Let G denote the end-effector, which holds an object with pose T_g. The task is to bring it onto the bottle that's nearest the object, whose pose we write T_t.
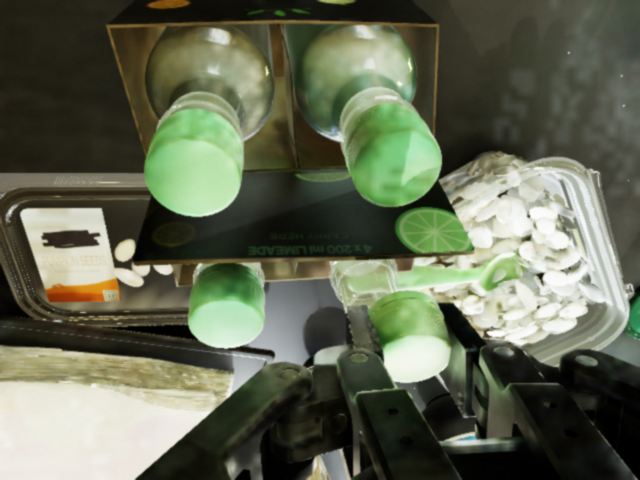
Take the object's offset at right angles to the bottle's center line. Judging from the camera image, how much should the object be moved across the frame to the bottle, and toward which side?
8.8 mm toward the left
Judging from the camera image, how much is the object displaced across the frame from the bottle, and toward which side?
8.8 mm toward the right
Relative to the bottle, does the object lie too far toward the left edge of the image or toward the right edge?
It lies too far toward the right edge.
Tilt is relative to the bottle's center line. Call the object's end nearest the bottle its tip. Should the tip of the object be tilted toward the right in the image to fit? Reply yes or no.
no
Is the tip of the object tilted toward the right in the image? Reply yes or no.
yes
